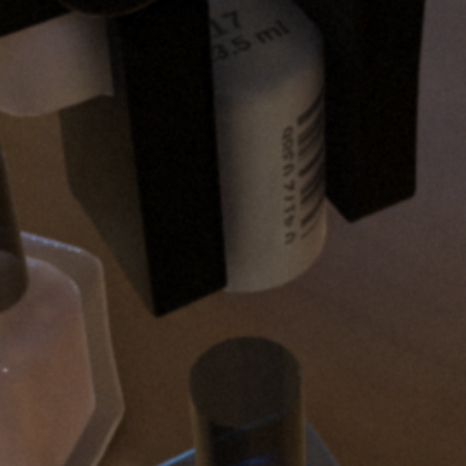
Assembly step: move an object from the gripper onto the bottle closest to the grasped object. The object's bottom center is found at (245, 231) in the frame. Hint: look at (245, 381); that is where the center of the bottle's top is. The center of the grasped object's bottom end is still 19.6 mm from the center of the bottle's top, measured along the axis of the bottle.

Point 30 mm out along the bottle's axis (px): (234, 196)
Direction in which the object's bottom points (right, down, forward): [-0.01, 0.73, 0.68]
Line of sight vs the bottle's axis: 37°
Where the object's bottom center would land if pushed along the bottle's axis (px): (252, 346)
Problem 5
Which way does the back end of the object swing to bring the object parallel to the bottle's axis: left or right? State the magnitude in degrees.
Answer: 0°
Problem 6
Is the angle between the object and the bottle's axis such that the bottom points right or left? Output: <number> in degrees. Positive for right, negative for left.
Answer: 0
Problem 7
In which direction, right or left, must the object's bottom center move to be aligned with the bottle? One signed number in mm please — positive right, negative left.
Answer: -1
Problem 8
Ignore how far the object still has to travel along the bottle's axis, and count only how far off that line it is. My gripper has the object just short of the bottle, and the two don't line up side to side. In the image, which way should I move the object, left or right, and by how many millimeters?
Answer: Left, 1 mm
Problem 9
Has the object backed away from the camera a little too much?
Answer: Yes
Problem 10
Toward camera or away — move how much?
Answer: 5 mm toward the camera.
